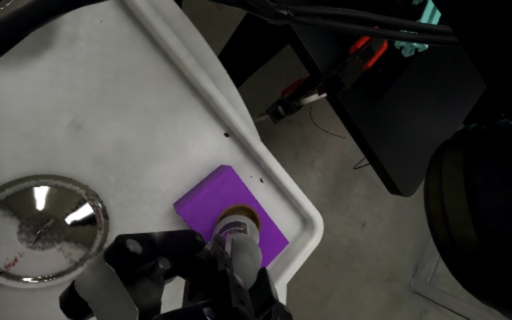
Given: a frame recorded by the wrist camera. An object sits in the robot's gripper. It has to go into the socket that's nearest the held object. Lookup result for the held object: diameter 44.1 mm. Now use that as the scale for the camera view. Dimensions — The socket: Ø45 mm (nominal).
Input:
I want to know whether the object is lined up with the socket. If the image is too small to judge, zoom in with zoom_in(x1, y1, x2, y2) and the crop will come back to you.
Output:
zoom_in(180, 160, 330, 310)
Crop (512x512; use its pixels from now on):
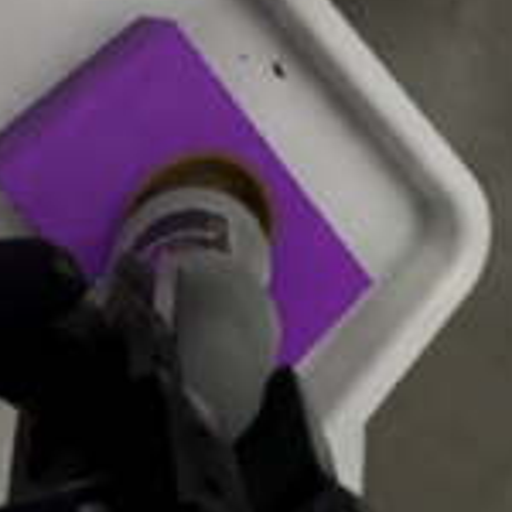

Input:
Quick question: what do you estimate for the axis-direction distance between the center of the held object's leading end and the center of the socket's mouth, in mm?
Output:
11.7

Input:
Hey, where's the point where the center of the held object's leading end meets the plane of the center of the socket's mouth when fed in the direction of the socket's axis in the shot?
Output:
(179, 251)

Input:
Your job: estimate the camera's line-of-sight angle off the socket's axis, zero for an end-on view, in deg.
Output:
25

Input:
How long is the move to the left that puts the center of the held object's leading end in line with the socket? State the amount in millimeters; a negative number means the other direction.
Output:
-6.5

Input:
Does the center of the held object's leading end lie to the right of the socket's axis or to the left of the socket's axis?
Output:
left

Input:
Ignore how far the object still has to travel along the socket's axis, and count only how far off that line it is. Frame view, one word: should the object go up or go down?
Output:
up

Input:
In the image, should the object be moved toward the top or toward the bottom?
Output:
Top

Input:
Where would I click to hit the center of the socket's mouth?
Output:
(200, 233)

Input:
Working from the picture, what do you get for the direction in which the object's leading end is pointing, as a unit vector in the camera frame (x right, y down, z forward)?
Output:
[-0.09, -0.04, 1.00]

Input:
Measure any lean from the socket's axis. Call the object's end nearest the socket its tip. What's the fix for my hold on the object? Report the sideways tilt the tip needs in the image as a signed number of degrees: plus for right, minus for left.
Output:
-18°

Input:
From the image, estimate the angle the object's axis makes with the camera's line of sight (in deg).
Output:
20
